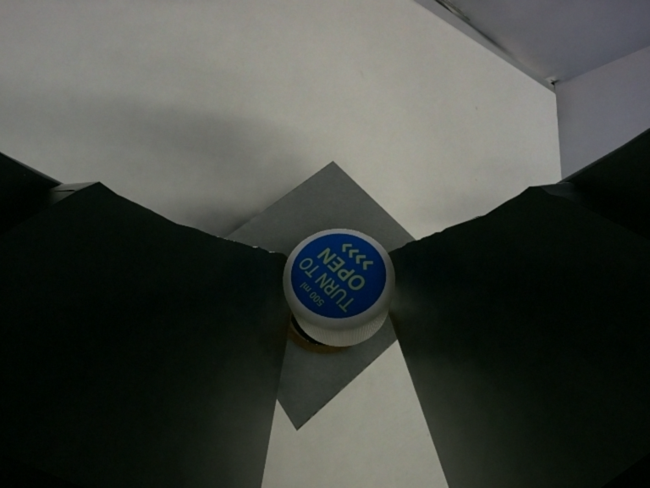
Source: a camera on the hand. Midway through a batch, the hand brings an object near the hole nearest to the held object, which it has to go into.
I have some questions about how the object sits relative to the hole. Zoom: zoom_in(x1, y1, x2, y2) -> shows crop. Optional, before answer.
zoom_in(210, 210, 420, 420)
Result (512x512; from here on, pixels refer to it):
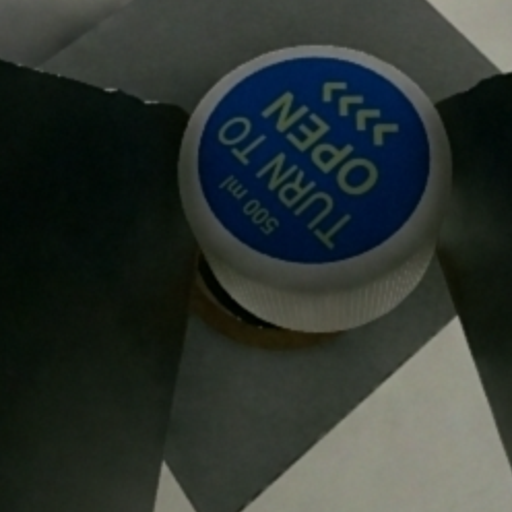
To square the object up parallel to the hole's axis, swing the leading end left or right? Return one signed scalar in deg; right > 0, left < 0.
0
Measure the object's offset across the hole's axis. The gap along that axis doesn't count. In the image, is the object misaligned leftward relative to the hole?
No
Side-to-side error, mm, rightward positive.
6.6 mm
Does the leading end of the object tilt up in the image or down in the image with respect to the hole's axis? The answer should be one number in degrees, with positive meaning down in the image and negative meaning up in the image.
13
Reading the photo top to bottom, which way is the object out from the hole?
Toward the bottom
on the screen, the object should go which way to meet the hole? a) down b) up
b
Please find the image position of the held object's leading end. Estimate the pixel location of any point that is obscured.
(317, 209)
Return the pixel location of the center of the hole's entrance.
(280, 220)
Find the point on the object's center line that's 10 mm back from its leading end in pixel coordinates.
(314, 174)
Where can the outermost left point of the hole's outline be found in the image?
(180, 221)
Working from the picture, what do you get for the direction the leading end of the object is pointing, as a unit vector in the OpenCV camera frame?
[0.08, 0.56, 0.82]
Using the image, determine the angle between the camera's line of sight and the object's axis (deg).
23
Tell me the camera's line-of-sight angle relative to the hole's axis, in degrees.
11
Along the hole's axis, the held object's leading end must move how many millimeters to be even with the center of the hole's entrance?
Hard to tell from nearly end-on: probably 21 to 33 mm. A side view would settle it.
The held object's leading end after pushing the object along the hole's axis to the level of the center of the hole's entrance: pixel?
(321, 236)
